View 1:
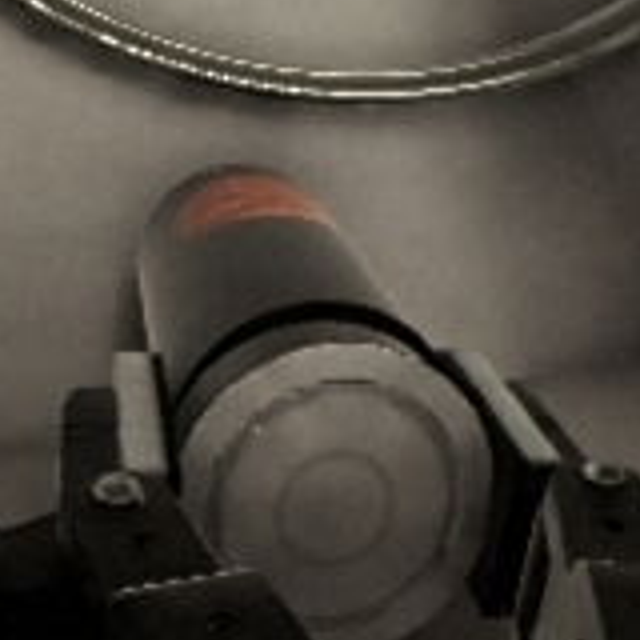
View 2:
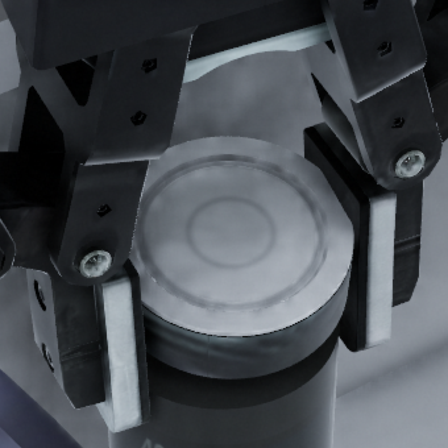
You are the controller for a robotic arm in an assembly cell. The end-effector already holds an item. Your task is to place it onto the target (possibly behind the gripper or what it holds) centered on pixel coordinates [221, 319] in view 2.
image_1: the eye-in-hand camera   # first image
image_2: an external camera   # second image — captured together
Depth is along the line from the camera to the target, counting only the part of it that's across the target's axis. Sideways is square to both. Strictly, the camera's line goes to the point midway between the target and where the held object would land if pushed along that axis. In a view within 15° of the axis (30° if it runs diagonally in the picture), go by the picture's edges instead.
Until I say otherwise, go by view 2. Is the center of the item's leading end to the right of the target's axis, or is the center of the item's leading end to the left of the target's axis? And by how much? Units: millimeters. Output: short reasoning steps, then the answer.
Leading end at (227, 278), target at (221, 319)
Gap along the axis ≈ 8.6 mm
Pushed straight on, it lands at (227, 313)
Its miss has a component of 6.3 px to the right
Scale that way ≈ 5.92 px/mm
Offset = 6.3 / 5.92 = 1.1 mm
Answer: right, 1.1 mm
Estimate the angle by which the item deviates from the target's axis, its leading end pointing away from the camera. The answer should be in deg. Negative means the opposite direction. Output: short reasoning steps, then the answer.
If it were straight, the item would be seen about 44° from end-on
It's seen about 36° from end-on
Its back end leans 44 - 36 = 8° nearer to the camera, so its leading end points further from the camera
Answer: 8
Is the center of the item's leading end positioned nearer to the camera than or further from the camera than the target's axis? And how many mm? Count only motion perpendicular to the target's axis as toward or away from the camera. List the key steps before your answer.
View 2: leading end at (227, 278), target at (221, 319)
View 1: leading end at (313, 475), target at (314, 441)
Let g be the gap along the axis, d the offset away from view 2's camera, and s the offset to the right in view 2
s ≈ 1.1 mm
In view 2 it looks 6.8 mm out along the axis: 0.68 g + 0.73 d = 6.8
In view 1 it looks -1.7 mm across the axis (right is positive): -0.75 d - 0.66 s = -1.7
Solving: g = 8.6 mm, d = 1.3 mm
Answer: further, 1.3 mm
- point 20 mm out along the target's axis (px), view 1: (343, 512)
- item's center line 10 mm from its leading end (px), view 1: (330, 502)
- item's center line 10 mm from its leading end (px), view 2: (230, 242)
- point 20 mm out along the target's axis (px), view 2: (221, 235)
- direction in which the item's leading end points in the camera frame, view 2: [-0.05, 0.55, 0.83]
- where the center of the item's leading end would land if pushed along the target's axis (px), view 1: (302, 447)
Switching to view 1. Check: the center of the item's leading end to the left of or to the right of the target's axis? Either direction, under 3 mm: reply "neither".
neither
